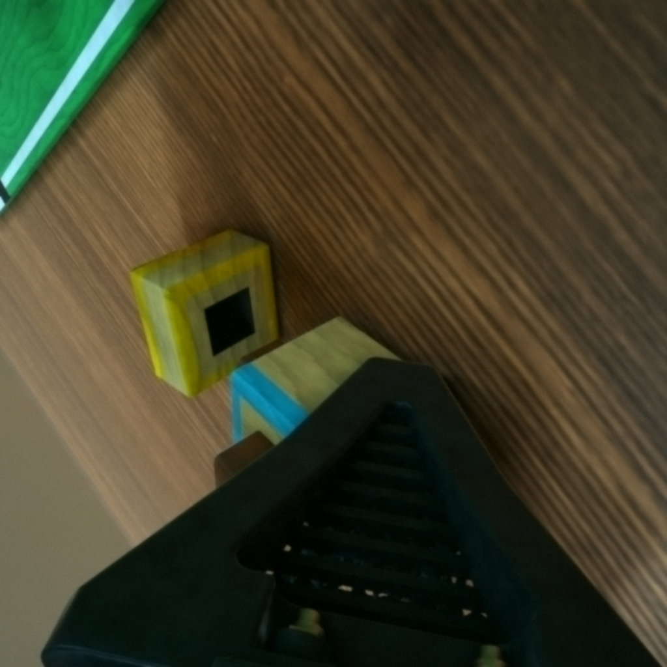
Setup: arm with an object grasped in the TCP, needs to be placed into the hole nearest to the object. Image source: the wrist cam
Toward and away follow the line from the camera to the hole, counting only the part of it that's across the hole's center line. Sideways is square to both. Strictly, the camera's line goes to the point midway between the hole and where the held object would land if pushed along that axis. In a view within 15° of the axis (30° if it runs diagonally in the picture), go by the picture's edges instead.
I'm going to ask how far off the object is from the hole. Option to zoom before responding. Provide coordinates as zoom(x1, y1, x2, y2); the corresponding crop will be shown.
zoom(130, 230, 360, 460)
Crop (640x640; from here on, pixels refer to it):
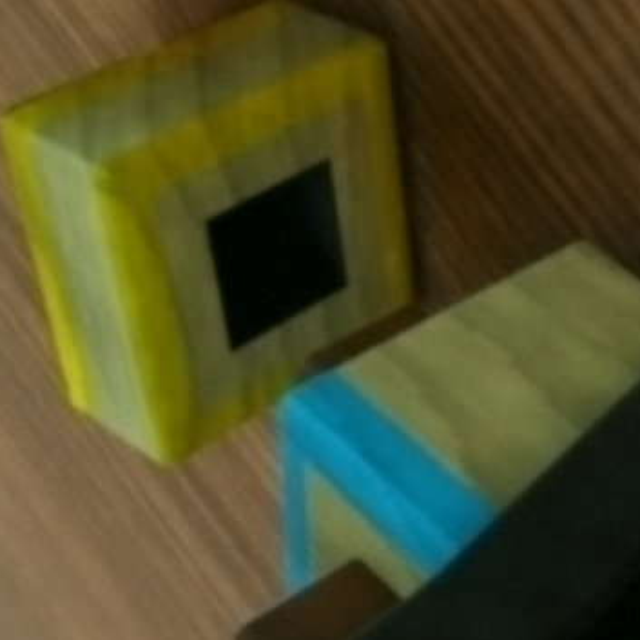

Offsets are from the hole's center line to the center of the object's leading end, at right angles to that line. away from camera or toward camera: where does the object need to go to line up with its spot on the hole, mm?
toward camera, 4.7 mm

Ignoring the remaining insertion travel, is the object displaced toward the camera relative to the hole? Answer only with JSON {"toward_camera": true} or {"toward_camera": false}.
{"toward_camera": false}

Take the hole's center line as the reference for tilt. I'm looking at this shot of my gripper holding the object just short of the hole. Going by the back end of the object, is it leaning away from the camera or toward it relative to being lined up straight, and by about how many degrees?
Away from the camera, 4°

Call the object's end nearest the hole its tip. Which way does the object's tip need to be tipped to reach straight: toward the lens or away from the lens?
Away from the lens, by 4°.

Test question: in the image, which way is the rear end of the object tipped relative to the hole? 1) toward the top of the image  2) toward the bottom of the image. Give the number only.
2

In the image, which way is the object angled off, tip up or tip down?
Tip up

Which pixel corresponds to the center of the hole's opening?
(280, 255)

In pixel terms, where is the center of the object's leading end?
(350, 377)

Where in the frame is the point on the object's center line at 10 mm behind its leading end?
(423, 439)

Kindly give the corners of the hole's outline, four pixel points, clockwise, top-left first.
(204, 220), (330, 155), (349, 286), (230, 354)

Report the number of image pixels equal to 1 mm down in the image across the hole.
11.2

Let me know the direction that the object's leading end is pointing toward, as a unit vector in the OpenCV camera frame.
[-0.68, -0.50, 0.53]

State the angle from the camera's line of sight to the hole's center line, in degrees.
45

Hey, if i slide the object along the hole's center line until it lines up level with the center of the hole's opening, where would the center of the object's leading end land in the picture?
(276, 334)

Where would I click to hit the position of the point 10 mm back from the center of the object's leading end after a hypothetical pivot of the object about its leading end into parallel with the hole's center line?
(428, 422)
